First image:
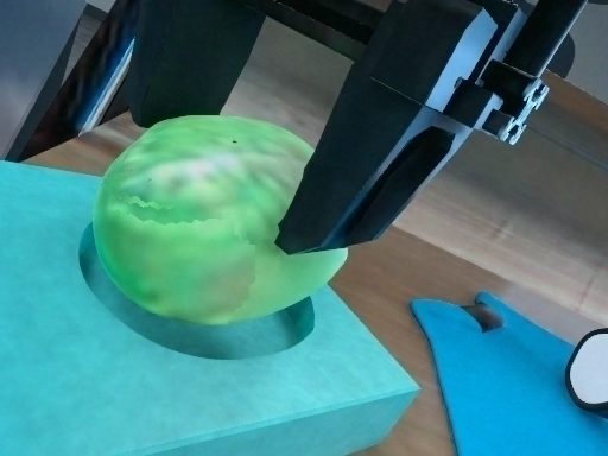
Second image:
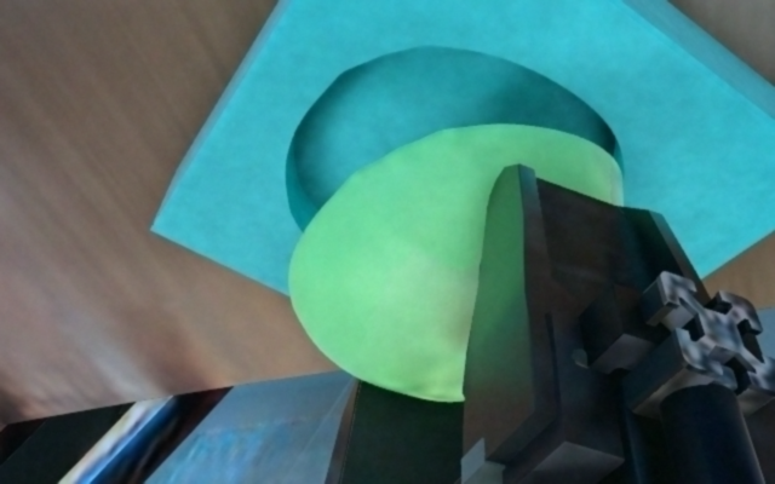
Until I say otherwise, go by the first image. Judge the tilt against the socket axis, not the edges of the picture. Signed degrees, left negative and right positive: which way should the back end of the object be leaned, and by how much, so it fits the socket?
+14.9°

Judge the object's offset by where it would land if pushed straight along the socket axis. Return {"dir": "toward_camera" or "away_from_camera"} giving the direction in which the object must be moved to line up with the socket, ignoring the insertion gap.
{"dir": "away_from_camera"}

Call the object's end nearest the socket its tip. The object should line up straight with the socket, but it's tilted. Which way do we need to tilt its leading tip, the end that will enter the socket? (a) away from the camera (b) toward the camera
b
